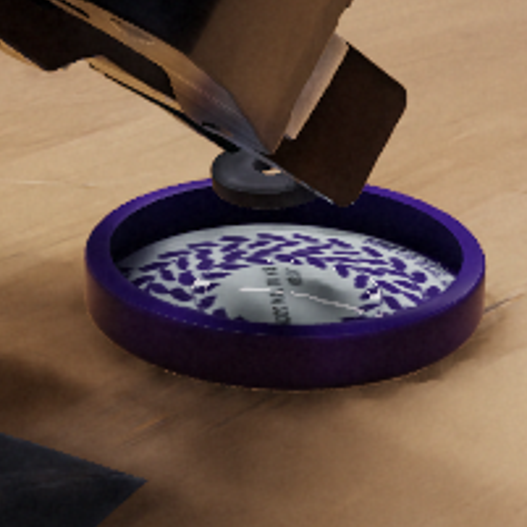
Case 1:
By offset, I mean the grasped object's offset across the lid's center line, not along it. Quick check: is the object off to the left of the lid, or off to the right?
It's off to the left.

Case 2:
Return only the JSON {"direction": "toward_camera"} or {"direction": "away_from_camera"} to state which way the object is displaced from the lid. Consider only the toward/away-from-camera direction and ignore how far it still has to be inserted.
{"direction": "toward_camera"}

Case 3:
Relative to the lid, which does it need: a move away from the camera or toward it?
away

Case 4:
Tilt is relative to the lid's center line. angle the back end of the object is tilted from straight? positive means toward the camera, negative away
+5°

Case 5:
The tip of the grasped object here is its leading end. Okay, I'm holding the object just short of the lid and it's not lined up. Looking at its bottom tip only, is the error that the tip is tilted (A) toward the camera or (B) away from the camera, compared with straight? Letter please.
B

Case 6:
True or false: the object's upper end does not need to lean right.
false

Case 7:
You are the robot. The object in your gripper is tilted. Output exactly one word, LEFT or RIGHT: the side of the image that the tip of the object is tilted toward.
RIGHT

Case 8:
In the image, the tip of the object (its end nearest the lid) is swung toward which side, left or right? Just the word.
right
